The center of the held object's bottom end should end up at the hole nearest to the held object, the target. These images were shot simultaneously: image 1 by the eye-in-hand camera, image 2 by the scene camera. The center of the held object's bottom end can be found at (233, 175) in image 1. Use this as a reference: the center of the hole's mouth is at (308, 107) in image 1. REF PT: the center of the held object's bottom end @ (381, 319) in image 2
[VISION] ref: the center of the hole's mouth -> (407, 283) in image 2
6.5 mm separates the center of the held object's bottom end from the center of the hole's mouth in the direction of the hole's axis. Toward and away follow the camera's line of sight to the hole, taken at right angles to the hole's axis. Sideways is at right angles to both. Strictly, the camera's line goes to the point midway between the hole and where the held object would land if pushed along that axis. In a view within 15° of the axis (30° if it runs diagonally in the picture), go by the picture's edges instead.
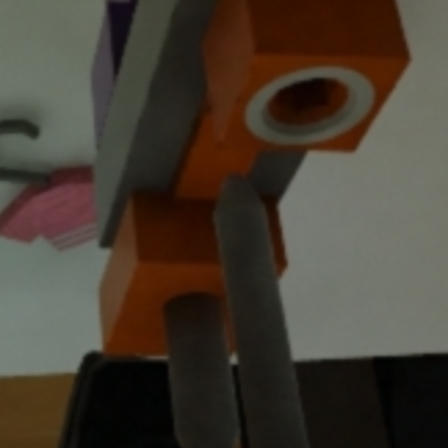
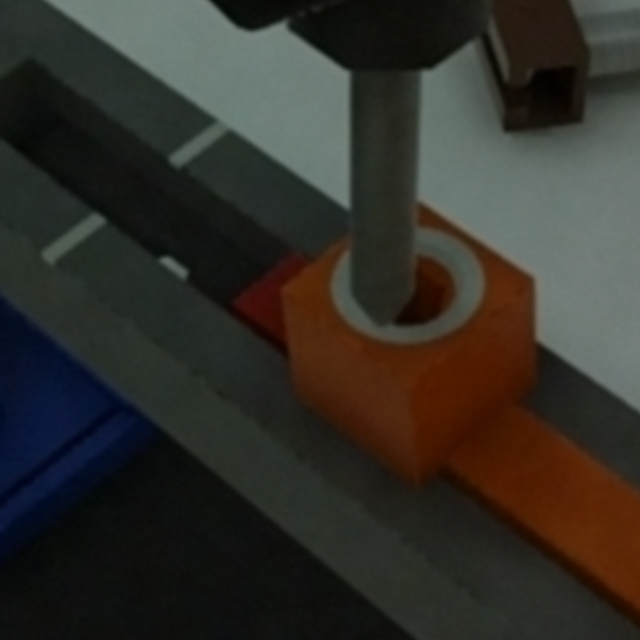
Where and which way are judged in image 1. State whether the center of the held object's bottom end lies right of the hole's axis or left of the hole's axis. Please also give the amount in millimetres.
left, 10.0 mm
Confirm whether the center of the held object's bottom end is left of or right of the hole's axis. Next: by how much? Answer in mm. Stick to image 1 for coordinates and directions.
left, 10.0 mm
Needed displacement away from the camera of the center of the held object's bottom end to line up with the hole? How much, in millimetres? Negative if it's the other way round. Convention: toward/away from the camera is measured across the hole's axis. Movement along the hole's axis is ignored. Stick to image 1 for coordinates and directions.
-1.6
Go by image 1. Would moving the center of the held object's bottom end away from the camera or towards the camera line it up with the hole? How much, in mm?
towards, 1.6 mm
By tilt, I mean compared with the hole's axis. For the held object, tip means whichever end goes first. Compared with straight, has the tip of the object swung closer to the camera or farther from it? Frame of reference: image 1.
closer
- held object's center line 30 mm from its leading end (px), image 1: (272, 410)
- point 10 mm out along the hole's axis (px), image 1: (322, 176)
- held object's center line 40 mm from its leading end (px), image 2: (387, 8)
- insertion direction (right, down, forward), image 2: [0.13, 0.68, 0.72]
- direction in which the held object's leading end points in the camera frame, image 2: [0.07, 0.67, 0.74]
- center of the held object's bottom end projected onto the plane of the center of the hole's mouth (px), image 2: (385, 362)
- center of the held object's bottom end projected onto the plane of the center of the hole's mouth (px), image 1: (226, 132)
